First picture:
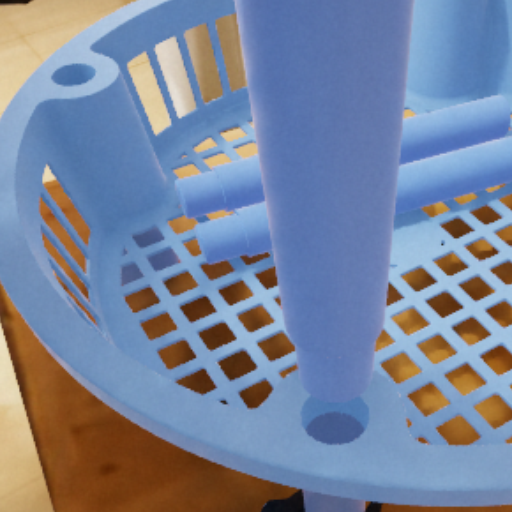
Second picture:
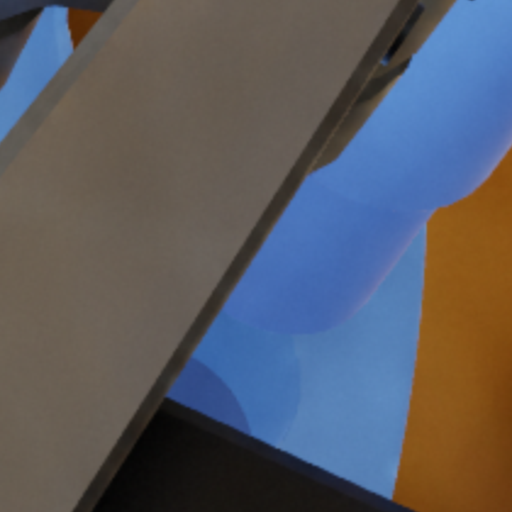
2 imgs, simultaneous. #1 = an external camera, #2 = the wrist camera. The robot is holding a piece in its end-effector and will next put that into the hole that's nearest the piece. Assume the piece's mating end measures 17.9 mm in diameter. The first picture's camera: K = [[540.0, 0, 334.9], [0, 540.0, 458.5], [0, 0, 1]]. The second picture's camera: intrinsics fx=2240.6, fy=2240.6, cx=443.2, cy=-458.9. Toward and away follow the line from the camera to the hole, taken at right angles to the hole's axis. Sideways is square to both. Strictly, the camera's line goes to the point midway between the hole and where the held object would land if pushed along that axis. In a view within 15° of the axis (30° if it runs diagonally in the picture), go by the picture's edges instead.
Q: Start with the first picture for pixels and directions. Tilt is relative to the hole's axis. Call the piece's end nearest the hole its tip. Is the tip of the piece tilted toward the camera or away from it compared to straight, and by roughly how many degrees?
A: Away from the camera, 3°
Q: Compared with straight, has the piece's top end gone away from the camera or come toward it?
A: Toward
